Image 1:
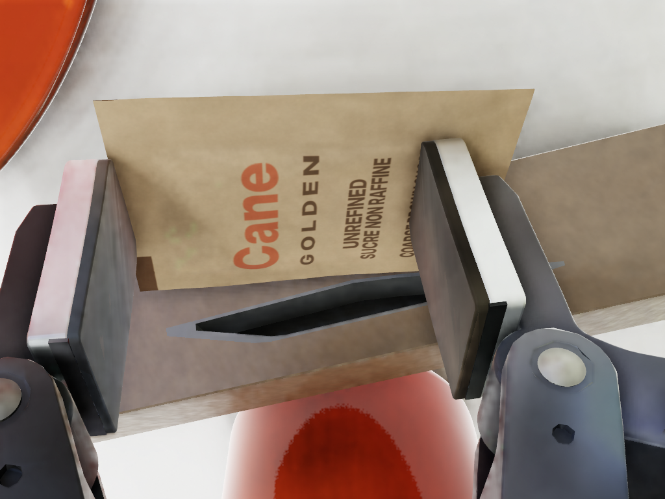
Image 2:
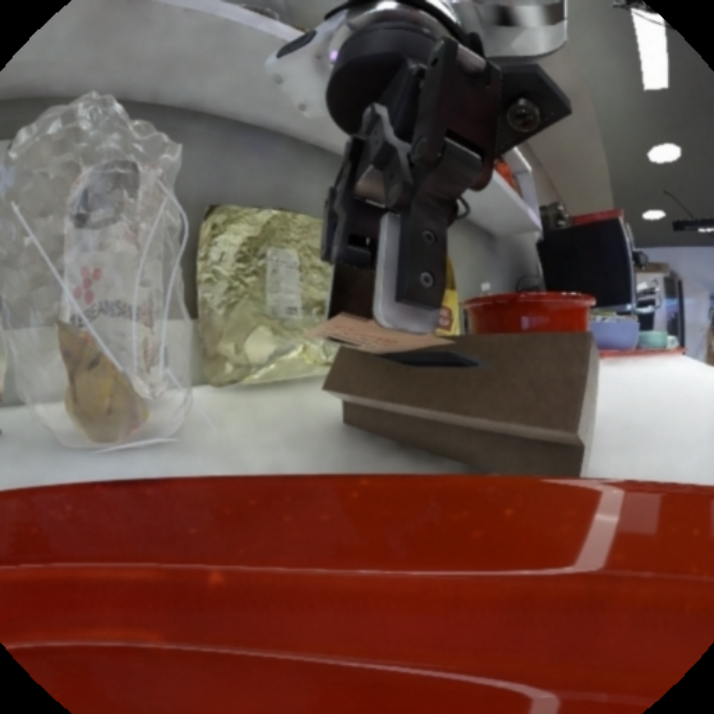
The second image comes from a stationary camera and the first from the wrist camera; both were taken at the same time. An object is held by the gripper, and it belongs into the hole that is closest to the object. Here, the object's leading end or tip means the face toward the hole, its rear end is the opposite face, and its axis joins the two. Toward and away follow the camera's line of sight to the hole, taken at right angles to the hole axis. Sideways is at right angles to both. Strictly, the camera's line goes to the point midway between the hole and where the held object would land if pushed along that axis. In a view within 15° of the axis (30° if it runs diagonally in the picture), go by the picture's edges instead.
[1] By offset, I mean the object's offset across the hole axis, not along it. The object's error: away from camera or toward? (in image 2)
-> Toward the camera.
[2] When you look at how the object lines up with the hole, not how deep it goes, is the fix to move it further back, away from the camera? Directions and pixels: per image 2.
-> Yes
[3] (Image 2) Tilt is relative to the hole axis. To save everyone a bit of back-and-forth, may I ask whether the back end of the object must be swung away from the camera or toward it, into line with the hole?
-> Toward
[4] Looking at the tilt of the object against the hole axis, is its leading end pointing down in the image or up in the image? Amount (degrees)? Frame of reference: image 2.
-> 20° up
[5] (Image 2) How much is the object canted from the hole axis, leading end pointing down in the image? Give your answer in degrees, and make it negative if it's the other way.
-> -20
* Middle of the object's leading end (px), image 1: x=312, y=278
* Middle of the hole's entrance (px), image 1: x=359, y=299
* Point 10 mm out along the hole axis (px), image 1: x=351, y=281
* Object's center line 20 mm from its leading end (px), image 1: x=316, y=203
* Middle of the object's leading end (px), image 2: x=410, y=349
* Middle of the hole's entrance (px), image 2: x=417, y=358
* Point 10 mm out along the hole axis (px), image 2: x=403, y=349
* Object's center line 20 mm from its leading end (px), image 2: x=368, y=339
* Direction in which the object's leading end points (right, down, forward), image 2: [0.92, 0.20, 0.34]
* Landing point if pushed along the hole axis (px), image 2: x=427, y=362
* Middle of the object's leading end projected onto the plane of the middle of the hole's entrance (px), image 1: x=325, y=300
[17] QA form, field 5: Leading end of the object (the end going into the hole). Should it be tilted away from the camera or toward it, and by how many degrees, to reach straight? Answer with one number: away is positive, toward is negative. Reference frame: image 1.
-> 11°
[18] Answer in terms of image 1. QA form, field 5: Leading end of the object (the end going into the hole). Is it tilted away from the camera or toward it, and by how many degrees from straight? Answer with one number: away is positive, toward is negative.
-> -11°
